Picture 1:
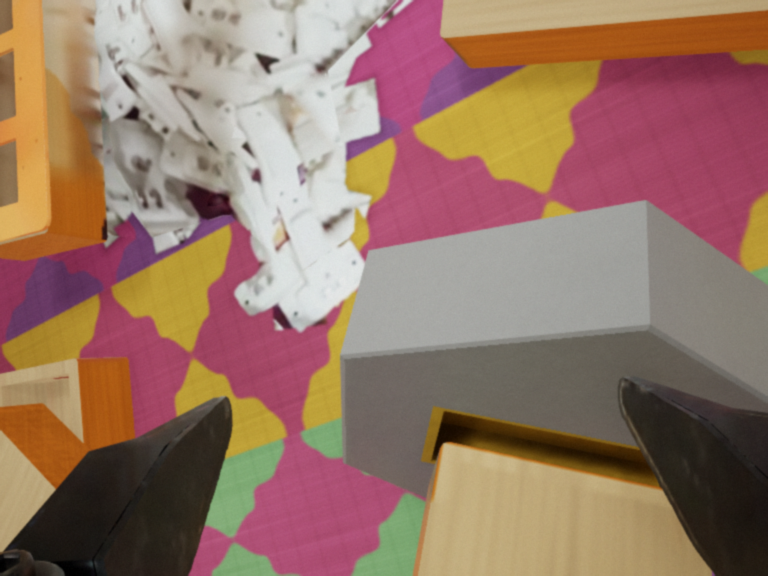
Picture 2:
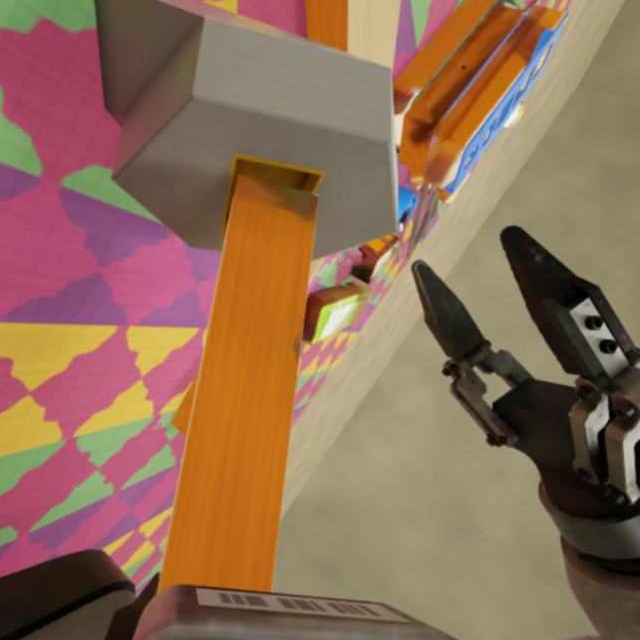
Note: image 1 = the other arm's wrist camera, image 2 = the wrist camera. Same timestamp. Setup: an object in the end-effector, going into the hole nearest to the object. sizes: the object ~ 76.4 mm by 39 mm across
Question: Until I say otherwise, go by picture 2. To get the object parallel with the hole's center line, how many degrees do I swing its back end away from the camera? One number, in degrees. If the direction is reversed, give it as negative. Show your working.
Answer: If it were straight, the object would be seen about 61° from end-on
It's seen about 60° from end-on
Its back end leans 61 - 60 = 1° toward the camera, so its leading end points away from the camera
Answer: 1

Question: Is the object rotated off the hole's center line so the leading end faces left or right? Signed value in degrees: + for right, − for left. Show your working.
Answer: Leading end at (264,221)
50 mm back along its center line: (251,306)
If it were straight, that would be at (256,307)
The difference has a component of 5.9 px left
At about 1.94 px/mm, that's 5.9 / 1.94 = 3.0 mm
Its back end leans asin(3.0 / 50) = 3° that way, so its leading end points right
Answer: 3

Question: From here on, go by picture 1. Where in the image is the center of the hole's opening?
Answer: (558,462)

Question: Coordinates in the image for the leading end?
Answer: (556,487)

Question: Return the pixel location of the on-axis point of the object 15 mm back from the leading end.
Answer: (552,536)

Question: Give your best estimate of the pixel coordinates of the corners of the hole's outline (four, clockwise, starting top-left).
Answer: (443,410), (711,464), (659,508), (430,461)

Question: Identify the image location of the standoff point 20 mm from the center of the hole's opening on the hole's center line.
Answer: (554,525)

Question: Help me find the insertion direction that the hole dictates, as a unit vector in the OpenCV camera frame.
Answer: [0.20, -0.80, 0.57]

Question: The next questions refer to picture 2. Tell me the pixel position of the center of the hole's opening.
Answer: (265,208)

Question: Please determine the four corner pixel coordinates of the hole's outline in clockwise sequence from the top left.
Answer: (236,157), (321,175), (284,243), (222,232)

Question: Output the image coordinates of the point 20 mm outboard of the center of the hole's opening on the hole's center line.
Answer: (261,240)

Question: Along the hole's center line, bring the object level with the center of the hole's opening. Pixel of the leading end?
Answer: (266,208)

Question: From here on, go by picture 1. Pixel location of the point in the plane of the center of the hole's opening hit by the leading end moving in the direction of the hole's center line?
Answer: (558,461)

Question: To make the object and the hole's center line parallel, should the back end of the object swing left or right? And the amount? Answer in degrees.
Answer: 1° right

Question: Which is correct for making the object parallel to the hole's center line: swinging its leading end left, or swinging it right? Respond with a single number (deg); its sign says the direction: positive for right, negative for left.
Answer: -1
